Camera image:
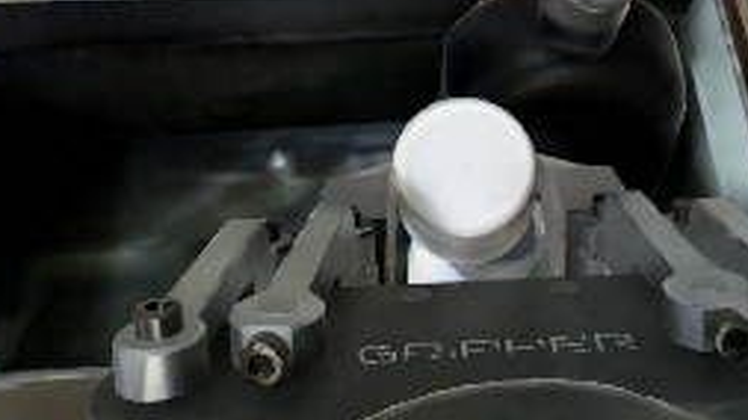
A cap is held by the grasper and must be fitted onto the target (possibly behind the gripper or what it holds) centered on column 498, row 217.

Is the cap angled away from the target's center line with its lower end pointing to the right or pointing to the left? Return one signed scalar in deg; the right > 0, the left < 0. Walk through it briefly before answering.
Lower end at [464, 195]
10 mm back along its center line: [466, 180]
If it were straight, that would be at [466, 178]
The difference has a component of 0.5 px to the left
At about 4.45 px/mm, that's 0.5 / 4.45 = 0.1 mm
Its tail end leans asin(0.1 / 10) = 1° that way, so its lower end points to the right
Answer: +1

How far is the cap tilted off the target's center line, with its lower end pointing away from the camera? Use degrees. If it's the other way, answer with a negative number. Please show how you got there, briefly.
Lower end at [464, 195]
10 mm back along its center line: [466, 180]
If it were straight, that would be at [466, 178]
The difference has a component of 1.3 px nearer to the camera
At about 4.22 px/mm, that's 1.3 / 4.22 = 0.3 mm
Its tail end leans asin(0.3 / 10) = 2° that way, so its lower end points further from the camera
Answer: +2

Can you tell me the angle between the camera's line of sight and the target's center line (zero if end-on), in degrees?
20 degrees

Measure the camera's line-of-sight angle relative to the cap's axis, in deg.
19 degrees

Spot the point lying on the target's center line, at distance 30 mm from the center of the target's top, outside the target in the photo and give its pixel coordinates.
[508, 171]

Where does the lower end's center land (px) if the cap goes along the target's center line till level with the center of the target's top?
[461, 220]
